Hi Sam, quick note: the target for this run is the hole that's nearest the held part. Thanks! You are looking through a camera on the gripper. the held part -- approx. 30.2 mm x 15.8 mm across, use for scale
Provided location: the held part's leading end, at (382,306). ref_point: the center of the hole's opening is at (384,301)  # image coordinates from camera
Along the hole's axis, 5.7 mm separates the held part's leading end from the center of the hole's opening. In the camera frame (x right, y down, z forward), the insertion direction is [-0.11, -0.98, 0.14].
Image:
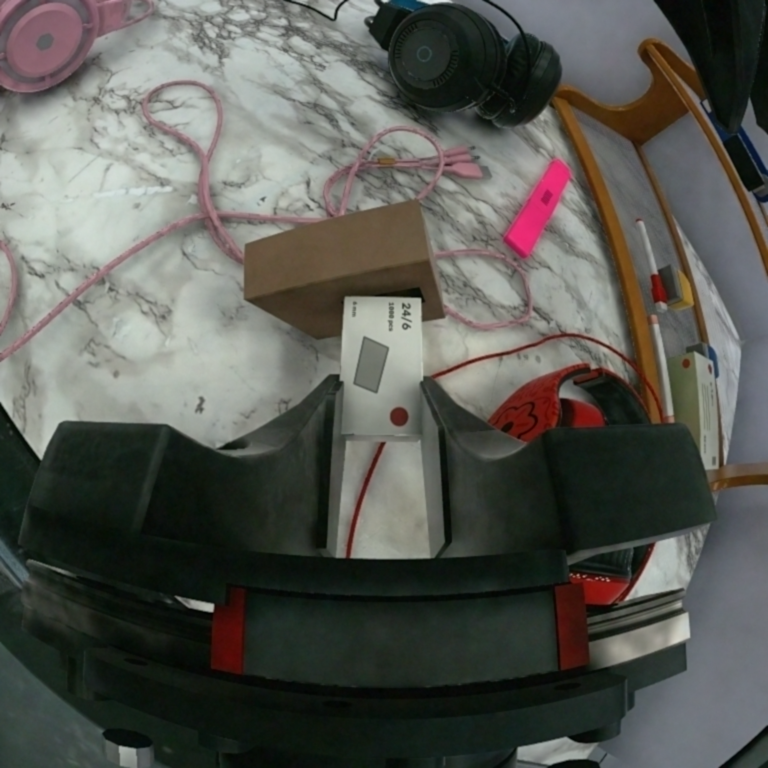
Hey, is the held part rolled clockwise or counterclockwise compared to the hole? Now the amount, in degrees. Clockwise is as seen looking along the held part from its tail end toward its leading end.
clockwise, 14.8°
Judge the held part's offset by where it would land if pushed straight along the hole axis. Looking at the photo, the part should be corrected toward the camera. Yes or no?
No
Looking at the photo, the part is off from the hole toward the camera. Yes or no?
Yes
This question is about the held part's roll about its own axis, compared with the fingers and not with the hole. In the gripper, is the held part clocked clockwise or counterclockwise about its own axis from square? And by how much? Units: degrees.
clockwise, 2.4°
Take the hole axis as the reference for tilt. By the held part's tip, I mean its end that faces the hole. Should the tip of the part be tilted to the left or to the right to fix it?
The tip should be tilted to the left.
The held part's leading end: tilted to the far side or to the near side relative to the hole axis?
far side
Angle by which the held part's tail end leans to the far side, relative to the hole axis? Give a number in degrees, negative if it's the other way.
-9.3
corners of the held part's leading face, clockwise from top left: (344,295), (421,297), (417,315), (347,314)
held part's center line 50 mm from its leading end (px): (380,426)
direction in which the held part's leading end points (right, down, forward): [0.02, -0.96, 0.29]
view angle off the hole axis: 69.8°
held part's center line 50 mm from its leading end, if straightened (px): (396,427)
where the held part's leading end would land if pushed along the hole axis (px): (381,293)
